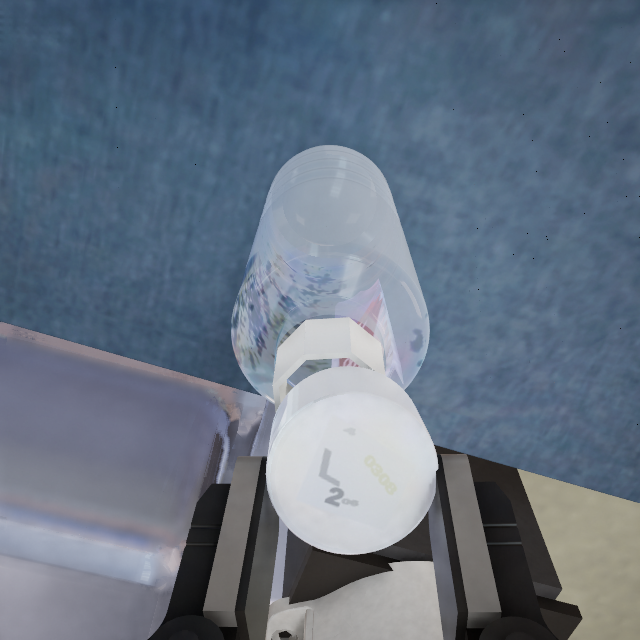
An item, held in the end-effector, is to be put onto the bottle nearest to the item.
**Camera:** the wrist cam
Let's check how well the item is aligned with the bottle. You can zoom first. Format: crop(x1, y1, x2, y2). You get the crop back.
crop(200, 290, 480, 570)
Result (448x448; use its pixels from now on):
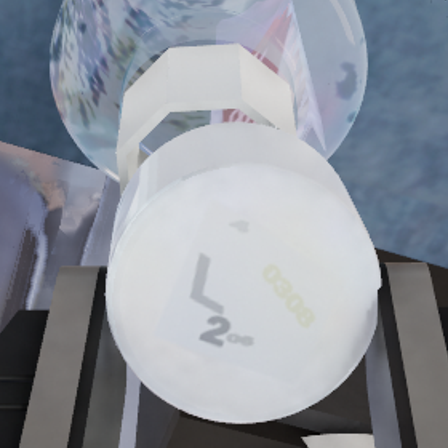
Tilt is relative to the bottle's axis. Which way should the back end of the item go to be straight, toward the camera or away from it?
Away from the camera, by 15°.
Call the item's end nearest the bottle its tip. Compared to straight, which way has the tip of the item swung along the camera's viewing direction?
Away from the camera
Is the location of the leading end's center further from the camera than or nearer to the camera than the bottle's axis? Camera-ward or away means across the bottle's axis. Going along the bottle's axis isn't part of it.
Further
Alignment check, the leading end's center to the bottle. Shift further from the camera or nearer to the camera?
Nearer
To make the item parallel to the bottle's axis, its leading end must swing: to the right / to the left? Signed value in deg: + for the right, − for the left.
3
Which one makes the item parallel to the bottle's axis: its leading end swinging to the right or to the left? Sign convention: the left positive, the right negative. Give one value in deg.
-3
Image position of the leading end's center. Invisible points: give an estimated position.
(233, 235)
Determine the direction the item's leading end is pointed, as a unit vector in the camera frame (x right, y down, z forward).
[-0.02, -0.19, 0.98]
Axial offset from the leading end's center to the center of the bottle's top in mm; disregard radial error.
8 mm
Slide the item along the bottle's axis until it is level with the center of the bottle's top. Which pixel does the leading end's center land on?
(232, 201)
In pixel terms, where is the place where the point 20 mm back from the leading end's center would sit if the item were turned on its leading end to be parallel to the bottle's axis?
(236, 334)
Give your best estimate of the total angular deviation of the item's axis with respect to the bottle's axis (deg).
16°
